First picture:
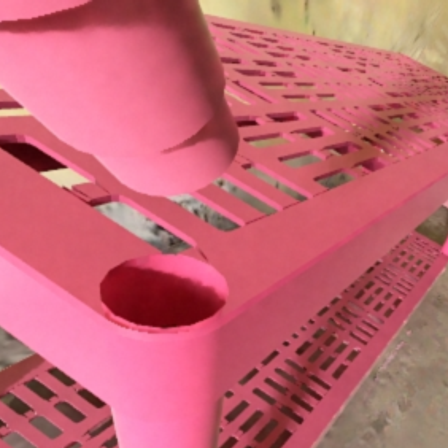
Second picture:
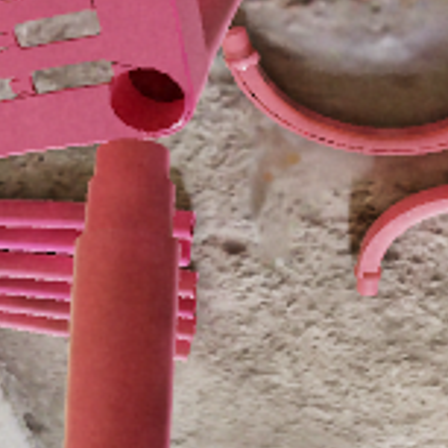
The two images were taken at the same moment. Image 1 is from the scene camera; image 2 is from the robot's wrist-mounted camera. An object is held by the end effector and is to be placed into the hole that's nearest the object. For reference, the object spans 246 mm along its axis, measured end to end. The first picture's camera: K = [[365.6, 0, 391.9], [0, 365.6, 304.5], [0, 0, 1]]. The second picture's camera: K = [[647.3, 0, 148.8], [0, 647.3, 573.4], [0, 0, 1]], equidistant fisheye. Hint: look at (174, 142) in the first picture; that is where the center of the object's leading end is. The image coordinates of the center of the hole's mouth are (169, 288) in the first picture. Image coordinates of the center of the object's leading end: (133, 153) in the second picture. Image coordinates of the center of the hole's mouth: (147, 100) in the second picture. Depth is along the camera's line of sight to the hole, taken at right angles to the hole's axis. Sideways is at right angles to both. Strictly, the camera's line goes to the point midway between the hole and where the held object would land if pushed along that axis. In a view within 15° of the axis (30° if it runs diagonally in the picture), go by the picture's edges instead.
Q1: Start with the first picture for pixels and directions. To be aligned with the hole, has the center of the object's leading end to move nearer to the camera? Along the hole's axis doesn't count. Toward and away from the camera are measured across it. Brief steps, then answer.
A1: The first picture: leading end at (174, 142), hole at (169, 288)
The second picture: leading end at (133, 153), hole at (147, 100)
Let g be the gap along the axis, d the offset away from the first picture's camera, and s the offset to the right in the first picture
s ≈ 1.1 mm
In the first picture it looks 20.7 mm out along the axis: 0.74 g + 0.67 d - 0.01 s = 20.7
In the second picture it looks 3.5 mm across the axis (right is positive): -1.0 d + 0.08 s = 3.5
Solving: g = 31.1 mm, d = -3.4 mm
Answer: No
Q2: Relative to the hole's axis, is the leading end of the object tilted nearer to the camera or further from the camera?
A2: Further
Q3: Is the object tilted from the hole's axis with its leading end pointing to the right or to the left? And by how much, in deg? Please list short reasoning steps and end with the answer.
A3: Leading end at (174, 142)
10 mm back along its center line: (130, 78)
If it were straight, that would be at (173, 63)
The difference has a component of 44.1 px to the left
At about 10.28 px/mm, that's 44.1 / 10.28 = 4.3 mm
Its rear end leans asin(4.3 / 10) = 25° that way, so its leading end points to the right
Answer: Right, 25 deg
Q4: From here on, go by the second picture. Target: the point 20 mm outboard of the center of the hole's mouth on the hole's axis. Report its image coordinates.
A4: (130, 130)
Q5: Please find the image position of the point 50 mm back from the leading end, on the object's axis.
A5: (122, 347)
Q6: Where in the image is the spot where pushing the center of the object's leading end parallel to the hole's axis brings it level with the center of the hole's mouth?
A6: (159, 103)
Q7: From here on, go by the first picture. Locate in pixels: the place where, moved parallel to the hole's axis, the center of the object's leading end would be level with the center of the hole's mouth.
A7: (175, 300)
